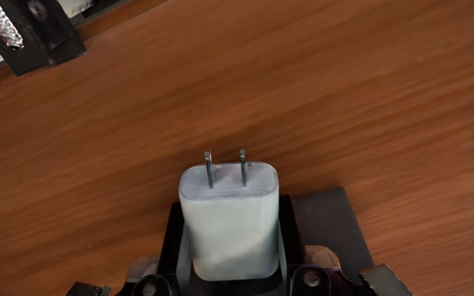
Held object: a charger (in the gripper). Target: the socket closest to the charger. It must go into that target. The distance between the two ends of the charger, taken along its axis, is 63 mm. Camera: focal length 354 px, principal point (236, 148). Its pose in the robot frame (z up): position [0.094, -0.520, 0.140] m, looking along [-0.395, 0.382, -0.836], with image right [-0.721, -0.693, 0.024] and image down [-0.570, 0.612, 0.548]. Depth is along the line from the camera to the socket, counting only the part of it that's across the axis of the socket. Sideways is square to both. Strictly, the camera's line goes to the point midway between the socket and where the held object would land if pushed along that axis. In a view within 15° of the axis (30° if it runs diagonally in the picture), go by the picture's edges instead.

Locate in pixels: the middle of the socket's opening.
(242, 274)

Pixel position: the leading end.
(236, 259)

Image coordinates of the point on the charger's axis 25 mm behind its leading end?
(232, 220)

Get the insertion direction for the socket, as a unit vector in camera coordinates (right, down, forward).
[0.33, 0.79, 0.53]

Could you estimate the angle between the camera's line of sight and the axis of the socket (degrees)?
40

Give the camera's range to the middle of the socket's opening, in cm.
17.7 cm

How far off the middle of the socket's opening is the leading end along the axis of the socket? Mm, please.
7.7 mm

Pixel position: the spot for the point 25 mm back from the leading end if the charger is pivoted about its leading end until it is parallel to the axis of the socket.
(217, 223)

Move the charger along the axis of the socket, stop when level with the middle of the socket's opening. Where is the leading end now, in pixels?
(241, 269)

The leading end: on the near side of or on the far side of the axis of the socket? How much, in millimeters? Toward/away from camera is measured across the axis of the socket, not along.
2.7 mm to the far side

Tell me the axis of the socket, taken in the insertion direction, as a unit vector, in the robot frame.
[-0.89, 0.46, 0.00]

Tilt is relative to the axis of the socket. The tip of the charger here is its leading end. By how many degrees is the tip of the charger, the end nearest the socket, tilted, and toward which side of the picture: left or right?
14° to the left

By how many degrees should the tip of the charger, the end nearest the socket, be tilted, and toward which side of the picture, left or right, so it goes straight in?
14° to the right

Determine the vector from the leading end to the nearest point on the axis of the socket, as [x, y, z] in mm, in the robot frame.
[-0.1, -0.2, 2.8]
